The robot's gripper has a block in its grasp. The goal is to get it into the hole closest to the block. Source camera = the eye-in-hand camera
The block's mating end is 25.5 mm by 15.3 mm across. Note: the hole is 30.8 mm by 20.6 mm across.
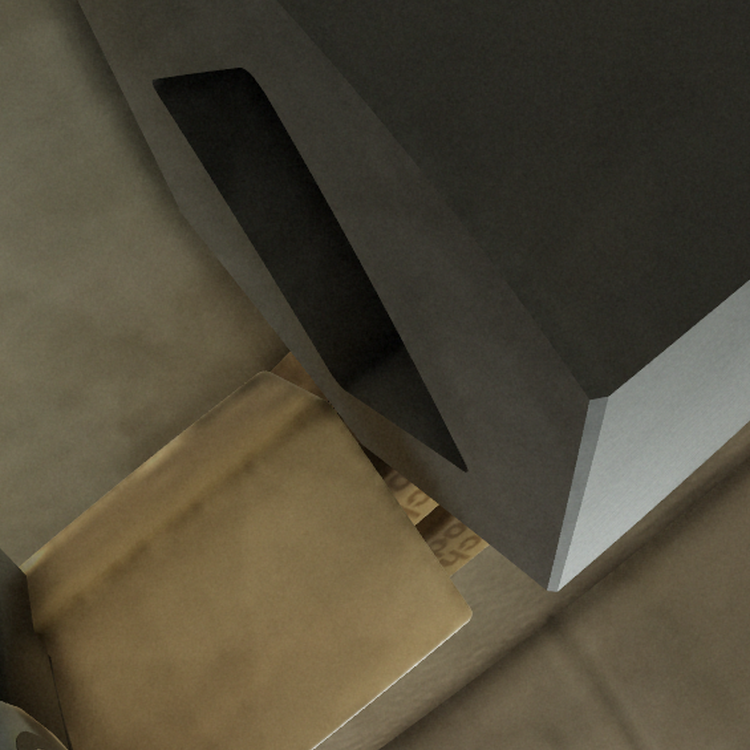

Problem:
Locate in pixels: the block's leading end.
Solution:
[371, 489]
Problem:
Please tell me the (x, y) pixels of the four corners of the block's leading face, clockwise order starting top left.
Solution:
[261, 362], [328, 396], [480, 619], [401, 556]
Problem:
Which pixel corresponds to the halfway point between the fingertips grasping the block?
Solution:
[28, 723]
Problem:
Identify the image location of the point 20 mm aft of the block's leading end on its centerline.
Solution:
[193, 641]
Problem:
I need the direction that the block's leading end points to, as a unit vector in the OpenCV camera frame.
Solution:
[0.76, -0.65, 0.06]
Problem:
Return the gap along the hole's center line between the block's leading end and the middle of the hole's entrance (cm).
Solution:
0.3
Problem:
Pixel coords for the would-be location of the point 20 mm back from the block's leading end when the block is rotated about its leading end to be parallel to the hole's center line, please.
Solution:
[188, 635]
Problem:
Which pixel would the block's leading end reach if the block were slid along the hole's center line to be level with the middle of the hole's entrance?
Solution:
[401, 465]
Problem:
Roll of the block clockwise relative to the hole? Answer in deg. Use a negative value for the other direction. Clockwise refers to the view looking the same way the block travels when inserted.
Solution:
-8
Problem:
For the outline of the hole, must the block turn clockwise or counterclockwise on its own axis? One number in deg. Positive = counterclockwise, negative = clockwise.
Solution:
-8
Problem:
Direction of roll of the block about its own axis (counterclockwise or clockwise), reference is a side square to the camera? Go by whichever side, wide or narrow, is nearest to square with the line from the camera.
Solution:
Clockwise
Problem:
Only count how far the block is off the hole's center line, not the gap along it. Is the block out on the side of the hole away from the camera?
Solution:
Yes
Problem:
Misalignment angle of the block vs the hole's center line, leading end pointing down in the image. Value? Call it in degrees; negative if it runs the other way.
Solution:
-2
